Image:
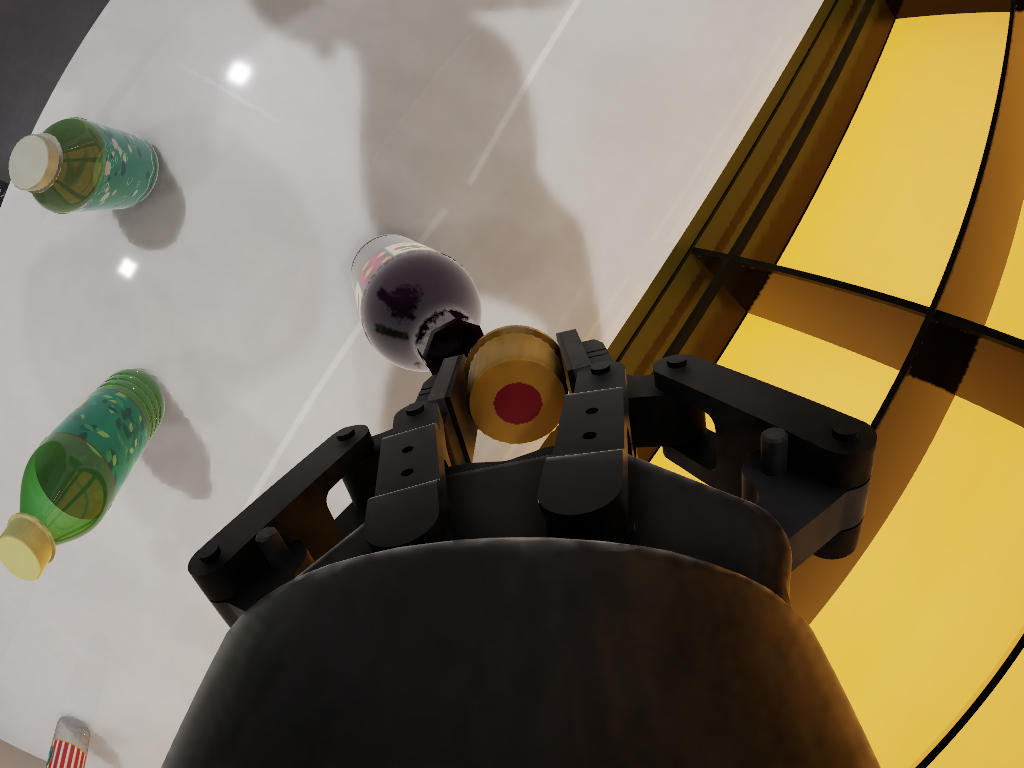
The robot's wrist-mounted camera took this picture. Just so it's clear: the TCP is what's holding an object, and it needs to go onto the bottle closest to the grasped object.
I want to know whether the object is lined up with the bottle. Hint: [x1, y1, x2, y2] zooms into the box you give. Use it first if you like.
[390, 290, 590, 490]
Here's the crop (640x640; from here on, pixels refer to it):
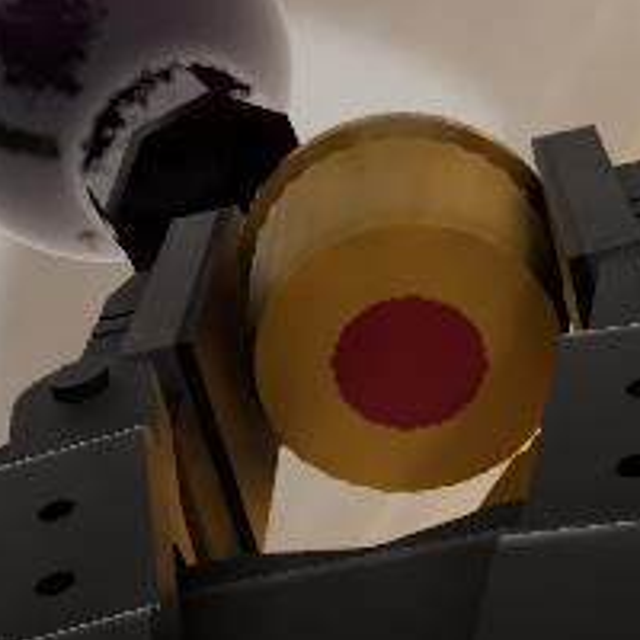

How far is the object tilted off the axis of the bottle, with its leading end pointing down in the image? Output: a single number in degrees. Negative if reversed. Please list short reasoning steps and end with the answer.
Leading end at x=401, y=264
10 mm back along its center line: x=405, y=311
If it were straight, that would be at x=437, y=297
The difference has a component of 11.8 px down in the image
At about 9.74 px/mm, that's 11.8 / 9.74 = 1.2 mm
Its tail end leans asin(1.2 / 10) = 7° that way, so its leading end points up in the image
=> -7

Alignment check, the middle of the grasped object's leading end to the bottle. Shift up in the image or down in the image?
down

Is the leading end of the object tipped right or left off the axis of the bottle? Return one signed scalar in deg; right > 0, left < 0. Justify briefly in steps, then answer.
Leading end at x=401, y=264
10 mm back along its center line: x=405, y=311
If it were straight, that would be at x=437, y=297
The difference has a component of 29.9 px left
At about 9.87 px/mm, that's 29.9 / 9.87 = 3.0 mm
Its tail end leans asin(3.0 / 10) = 17° that way, so its leading end points right
=> +17
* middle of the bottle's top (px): x=214, y=199
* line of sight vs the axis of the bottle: 22°
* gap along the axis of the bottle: 33.3 mm
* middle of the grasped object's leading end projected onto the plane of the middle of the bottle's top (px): x=306, y=175
